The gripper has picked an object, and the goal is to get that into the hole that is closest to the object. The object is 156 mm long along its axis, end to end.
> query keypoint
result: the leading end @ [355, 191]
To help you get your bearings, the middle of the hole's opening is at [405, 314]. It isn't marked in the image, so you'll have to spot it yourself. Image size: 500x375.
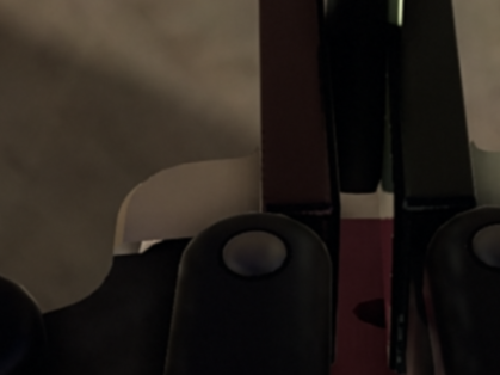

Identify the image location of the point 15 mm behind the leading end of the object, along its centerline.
[361, 74]

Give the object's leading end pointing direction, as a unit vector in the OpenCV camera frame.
[-0.05, 0.82, 0.57]

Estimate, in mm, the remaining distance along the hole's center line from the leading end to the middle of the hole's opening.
18.1 mm

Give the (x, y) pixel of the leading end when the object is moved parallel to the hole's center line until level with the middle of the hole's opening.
[349, 326]

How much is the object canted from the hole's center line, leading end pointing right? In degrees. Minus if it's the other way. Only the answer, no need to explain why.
0

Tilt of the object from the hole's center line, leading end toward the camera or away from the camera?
Away

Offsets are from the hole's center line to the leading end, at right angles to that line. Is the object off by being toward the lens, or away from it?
Toward the lens, 2.6 mm.

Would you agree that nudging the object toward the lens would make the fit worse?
Yes

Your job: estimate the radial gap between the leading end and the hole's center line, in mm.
6.8 mm
